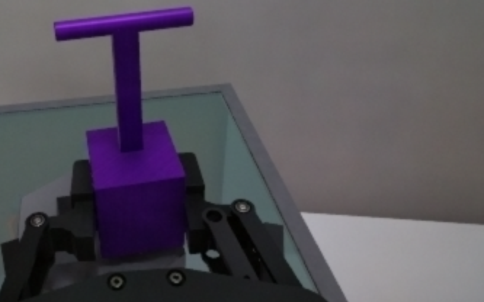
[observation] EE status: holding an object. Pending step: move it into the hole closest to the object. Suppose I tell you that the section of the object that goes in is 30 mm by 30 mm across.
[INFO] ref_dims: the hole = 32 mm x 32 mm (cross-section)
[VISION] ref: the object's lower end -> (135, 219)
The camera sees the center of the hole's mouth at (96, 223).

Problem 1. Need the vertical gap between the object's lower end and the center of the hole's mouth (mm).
4.6 mm
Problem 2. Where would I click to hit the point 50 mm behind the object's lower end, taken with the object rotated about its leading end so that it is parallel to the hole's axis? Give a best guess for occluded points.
(129, 115)
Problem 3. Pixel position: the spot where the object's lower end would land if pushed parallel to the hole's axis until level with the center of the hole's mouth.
(136, 227)
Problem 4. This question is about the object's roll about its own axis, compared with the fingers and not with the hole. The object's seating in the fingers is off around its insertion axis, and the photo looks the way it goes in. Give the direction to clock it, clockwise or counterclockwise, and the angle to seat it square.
clockwise, 6°
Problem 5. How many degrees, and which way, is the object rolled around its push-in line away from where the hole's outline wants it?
2° counterclockwise.
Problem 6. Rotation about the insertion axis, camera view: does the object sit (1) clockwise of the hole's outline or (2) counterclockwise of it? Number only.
2
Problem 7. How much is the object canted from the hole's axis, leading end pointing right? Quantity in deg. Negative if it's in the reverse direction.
0
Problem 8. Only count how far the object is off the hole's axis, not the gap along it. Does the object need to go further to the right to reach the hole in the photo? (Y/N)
N
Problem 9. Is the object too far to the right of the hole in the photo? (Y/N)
Y
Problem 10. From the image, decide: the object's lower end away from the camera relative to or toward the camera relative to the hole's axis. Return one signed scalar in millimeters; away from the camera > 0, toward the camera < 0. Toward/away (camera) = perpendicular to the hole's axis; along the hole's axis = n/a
-4.0
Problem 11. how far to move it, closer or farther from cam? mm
farther, 4.0 mm
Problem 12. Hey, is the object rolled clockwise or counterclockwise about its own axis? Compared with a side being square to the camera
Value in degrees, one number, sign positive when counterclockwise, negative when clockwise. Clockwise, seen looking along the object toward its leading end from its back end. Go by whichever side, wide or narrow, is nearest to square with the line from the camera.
8
